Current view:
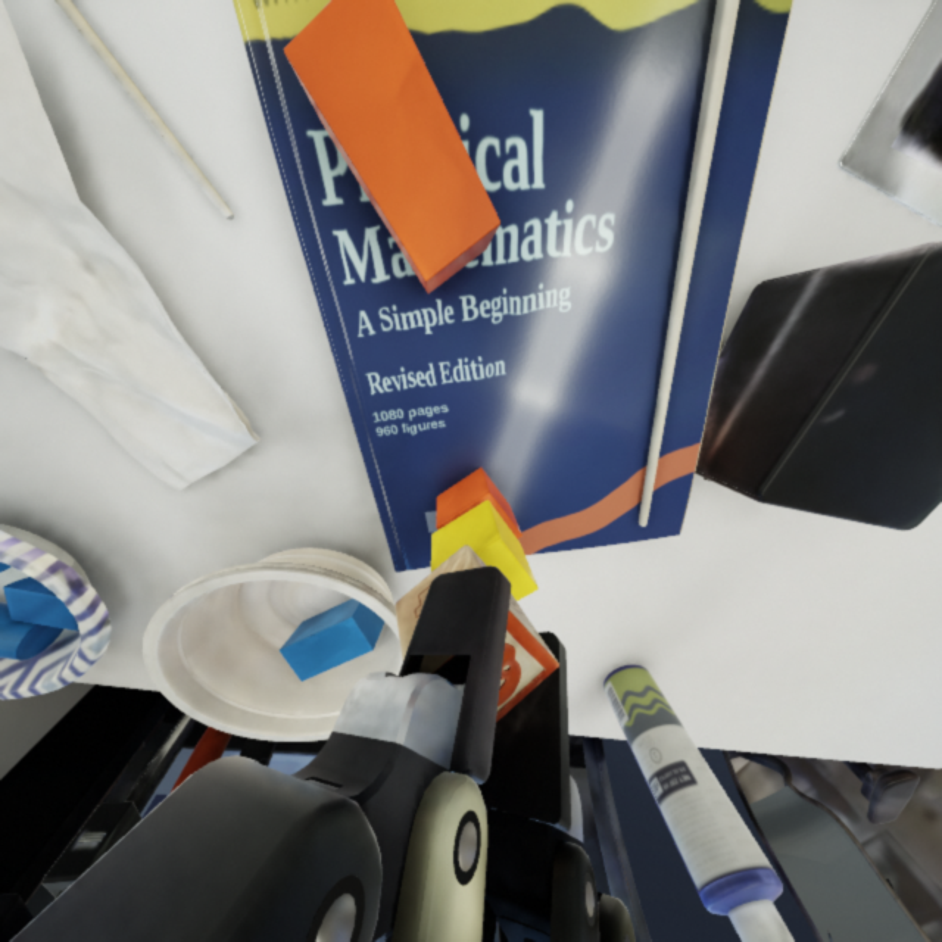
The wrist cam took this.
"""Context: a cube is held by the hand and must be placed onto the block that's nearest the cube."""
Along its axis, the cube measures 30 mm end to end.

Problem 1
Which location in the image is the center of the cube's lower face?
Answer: (456, 597)
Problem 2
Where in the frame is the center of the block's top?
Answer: (486, 586)
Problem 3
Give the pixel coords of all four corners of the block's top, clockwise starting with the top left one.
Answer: (429, 581), (501, 538), (540, 590), (473, 626)
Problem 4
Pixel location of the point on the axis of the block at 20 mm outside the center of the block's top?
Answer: (495, 633)
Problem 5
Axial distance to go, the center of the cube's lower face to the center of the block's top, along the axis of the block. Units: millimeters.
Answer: 9.2 mm
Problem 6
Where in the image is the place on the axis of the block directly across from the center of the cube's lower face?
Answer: (490, 605)
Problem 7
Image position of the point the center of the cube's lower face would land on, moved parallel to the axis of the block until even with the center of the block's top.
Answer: (455, 578)
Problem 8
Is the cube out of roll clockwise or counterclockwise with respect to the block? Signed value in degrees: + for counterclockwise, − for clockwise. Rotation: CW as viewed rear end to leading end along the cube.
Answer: 1
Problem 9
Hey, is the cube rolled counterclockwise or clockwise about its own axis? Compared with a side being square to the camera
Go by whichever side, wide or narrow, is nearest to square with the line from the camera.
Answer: Counterclockwise
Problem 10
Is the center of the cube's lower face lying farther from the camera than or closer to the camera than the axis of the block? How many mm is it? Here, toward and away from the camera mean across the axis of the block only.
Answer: Closer, 5.8 mm
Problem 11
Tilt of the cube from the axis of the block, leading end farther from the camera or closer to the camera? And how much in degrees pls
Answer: Farther, 4°
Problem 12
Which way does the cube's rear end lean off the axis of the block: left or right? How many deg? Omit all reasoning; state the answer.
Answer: Right, 14°
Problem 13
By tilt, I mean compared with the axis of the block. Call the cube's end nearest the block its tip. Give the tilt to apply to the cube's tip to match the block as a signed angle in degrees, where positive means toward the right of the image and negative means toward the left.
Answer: +14°
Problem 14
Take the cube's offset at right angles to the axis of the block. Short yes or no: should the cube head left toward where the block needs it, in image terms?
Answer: No
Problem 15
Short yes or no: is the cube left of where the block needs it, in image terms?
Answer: Yes
